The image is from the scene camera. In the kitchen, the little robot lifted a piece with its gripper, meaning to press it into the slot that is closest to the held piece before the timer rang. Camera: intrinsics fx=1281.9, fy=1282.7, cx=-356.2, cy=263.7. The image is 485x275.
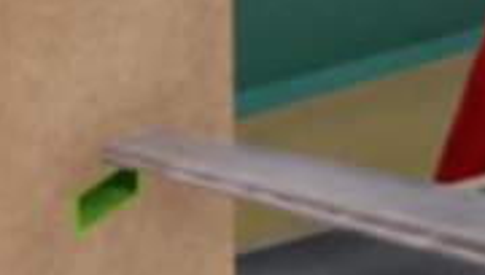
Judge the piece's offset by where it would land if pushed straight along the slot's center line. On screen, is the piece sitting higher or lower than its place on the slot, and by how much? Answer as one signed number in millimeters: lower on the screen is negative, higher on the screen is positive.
+5.2 mm

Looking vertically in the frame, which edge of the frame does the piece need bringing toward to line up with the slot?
The bottom edge

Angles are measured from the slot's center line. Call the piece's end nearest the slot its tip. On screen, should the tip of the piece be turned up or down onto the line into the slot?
down

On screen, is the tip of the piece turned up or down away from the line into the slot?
up

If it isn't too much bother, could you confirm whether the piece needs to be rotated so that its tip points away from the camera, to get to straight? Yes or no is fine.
No

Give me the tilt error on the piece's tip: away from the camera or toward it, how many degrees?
Away from the camera, 10°

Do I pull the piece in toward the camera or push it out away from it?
Push it out away from the camera, 5.2 mm.

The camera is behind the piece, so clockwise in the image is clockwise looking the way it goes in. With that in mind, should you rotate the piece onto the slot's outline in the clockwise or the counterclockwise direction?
Rotate it in the counterclockwise direction.

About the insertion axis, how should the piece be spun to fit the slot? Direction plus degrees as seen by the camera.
CCW 9°

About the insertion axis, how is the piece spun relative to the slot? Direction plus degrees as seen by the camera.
CW 9°
